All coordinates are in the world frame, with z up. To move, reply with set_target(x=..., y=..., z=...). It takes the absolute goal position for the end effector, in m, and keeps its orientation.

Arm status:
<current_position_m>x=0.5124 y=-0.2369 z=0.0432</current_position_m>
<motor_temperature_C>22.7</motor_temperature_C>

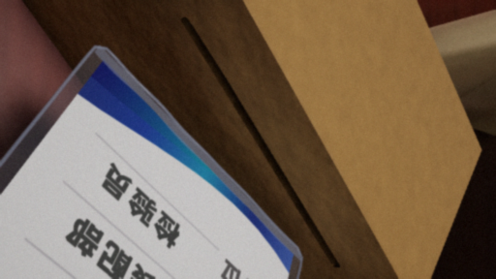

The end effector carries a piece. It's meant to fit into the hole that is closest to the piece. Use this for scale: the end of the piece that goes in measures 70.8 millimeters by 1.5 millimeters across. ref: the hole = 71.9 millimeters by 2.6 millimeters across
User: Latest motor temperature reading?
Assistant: 22.7 C
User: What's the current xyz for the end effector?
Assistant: x=0.5124 y=-0.2369 z=0.0432
